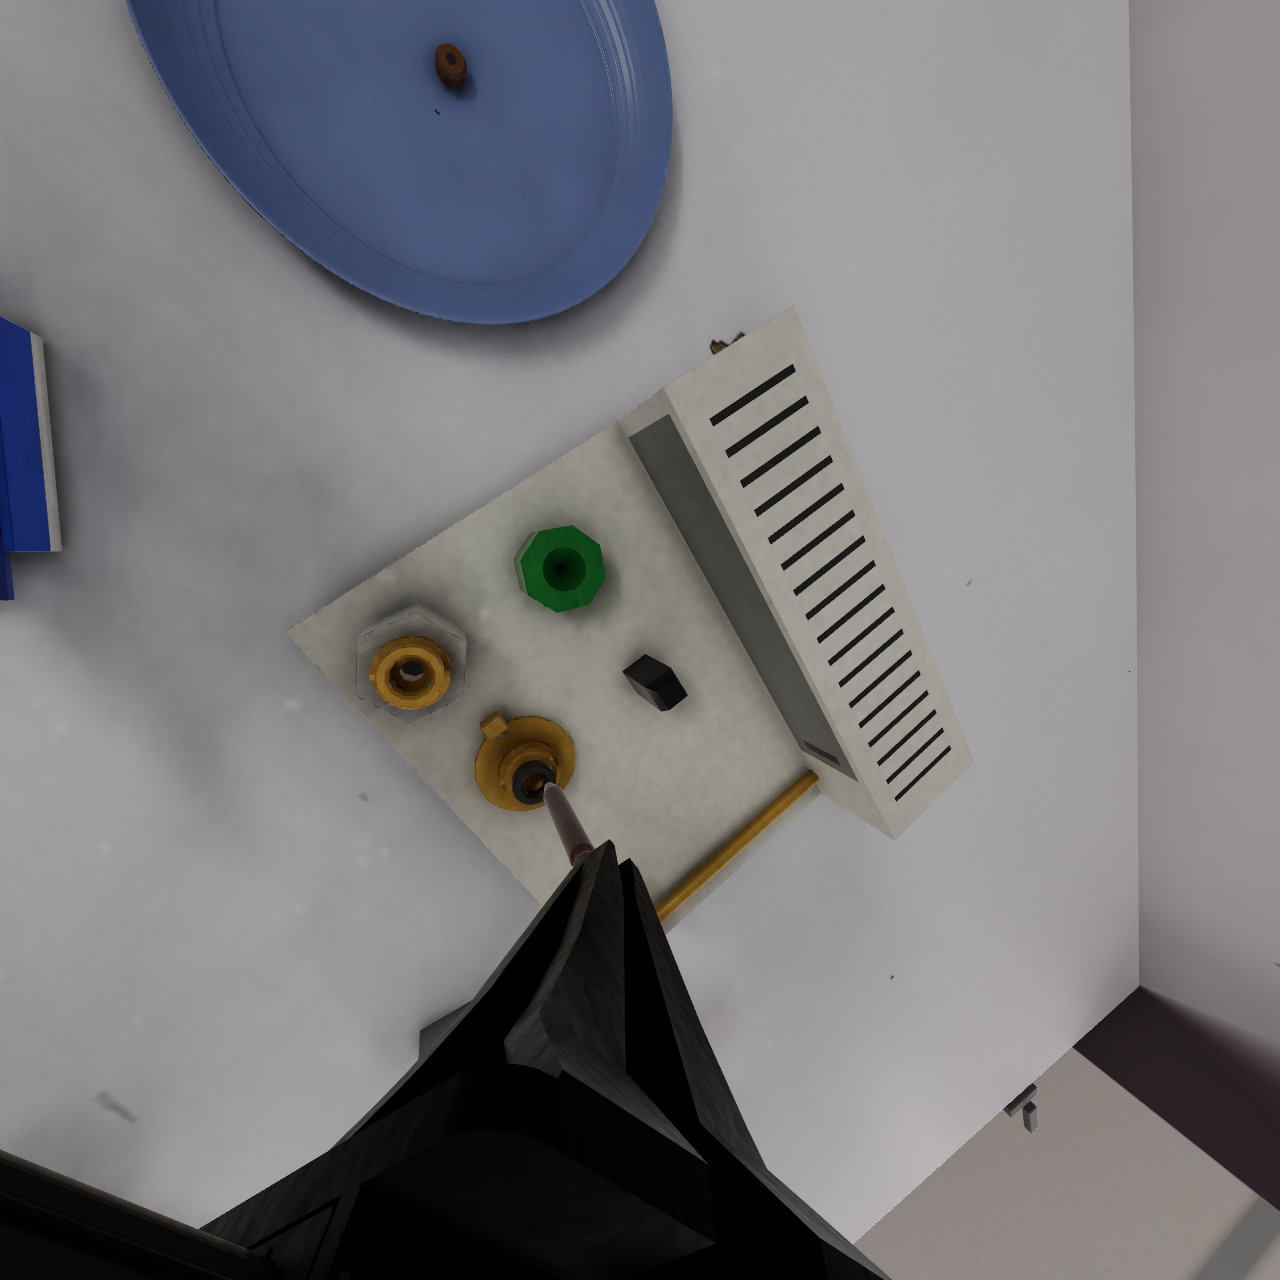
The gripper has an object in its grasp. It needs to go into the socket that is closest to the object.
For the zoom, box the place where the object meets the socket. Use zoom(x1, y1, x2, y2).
zoom(480, 720, 590, 830)
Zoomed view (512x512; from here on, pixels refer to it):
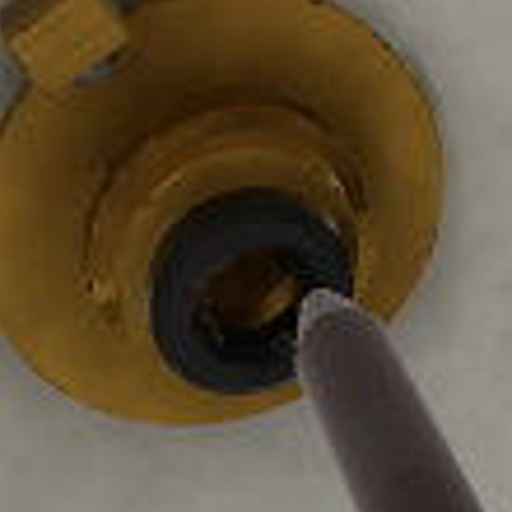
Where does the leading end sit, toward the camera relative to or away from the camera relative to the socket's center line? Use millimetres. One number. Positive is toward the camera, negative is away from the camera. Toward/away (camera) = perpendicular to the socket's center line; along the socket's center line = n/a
1.9
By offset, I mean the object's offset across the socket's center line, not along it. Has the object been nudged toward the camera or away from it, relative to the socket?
Toward it
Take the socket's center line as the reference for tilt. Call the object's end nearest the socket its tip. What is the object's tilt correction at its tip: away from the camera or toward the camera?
The tip needs 5° toward the camera.
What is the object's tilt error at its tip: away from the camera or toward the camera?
The tip is off by 5° away from the camera.
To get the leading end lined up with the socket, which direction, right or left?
left
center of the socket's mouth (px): [256, 305]
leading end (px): [320, 307]
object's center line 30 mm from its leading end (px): [390, 451]
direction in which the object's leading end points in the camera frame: [-0.34, -0.08, 0.94]
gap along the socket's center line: 9.2 mm
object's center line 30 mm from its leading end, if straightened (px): [400, 486]
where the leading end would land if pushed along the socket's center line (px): [300, 262]
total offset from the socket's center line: 5.2 mm
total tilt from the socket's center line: 6°
